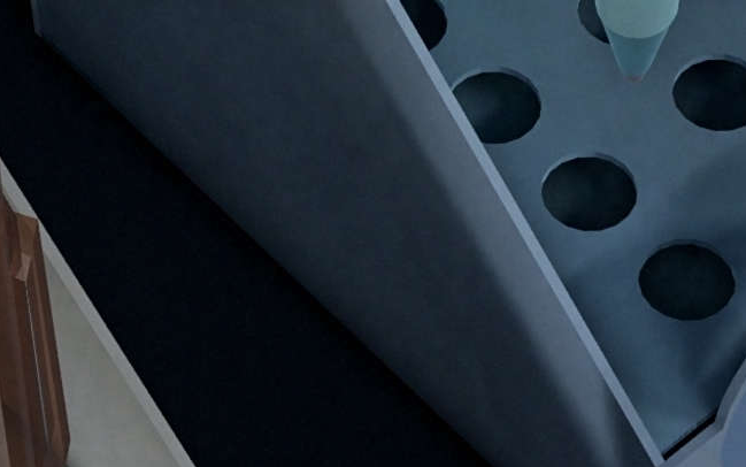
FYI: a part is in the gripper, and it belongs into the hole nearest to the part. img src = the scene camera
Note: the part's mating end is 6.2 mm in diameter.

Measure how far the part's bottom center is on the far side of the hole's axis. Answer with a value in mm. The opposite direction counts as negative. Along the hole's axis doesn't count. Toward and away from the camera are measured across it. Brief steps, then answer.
Bottom at (633, 75), hole at (589, 191)
Gap along the axis ≈ 25.4 mm
Pushed straight in, it lands at (626, 196)
Its miss has a component of 2.7 px toward the camera
Scale that way ≈ 6.89 px/mm
Offset = 2.7 / 6.89 = 0.4 mm
Answer: -0.4
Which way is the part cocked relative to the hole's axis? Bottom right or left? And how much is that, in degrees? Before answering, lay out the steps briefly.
Bottom at (633, 75)
10 mm back along its center line: (636, 24)
If it were straight, that would be at (637, 24)
The difference has a component of 1.1 px left
At about 8.81 px/mm, that's 1.1 / 8.81 = 0.1 mm
Its tail end leans asin(0.1 / 10) = 1° that way, so its bottom points right
Answer: Right, 1°
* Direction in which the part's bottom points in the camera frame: [-0.01, 0.50, 0.87]
